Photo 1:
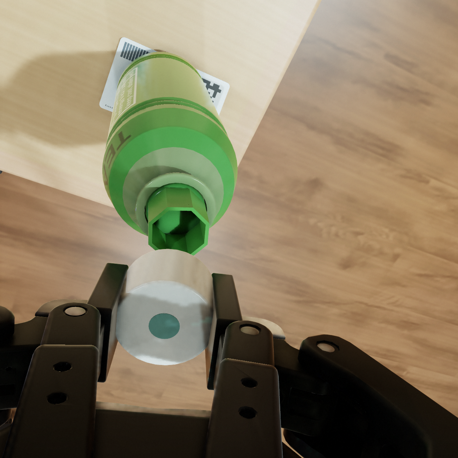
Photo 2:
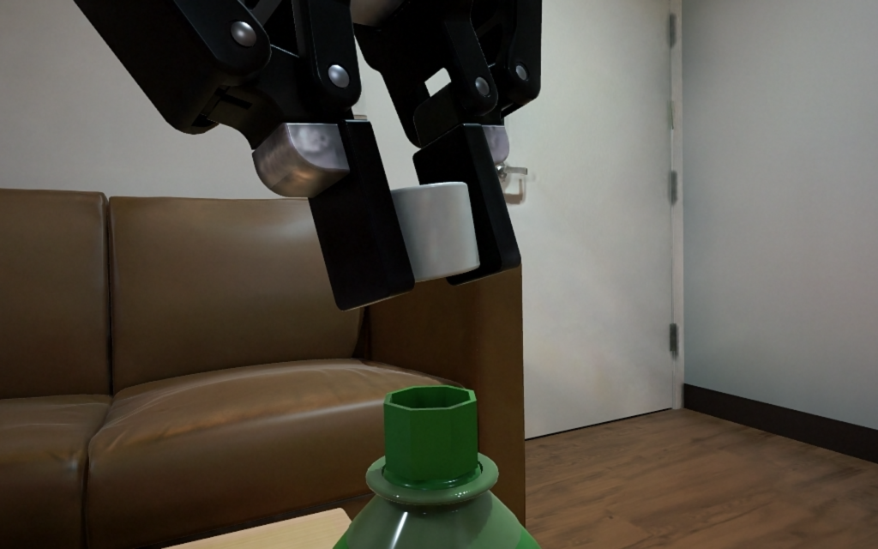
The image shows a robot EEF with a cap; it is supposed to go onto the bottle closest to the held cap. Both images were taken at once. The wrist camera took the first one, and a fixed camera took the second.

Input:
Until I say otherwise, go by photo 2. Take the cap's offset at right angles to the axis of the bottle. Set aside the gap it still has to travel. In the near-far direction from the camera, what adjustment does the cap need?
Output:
Move it farther from the camera.

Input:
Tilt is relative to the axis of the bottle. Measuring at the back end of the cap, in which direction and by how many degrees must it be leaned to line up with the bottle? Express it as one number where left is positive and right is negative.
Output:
-7.9°

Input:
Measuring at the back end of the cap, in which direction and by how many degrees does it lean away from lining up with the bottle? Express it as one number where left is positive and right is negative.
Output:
+7.9°

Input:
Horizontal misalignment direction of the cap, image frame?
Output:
left

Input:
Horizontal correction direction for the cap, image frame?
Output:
right
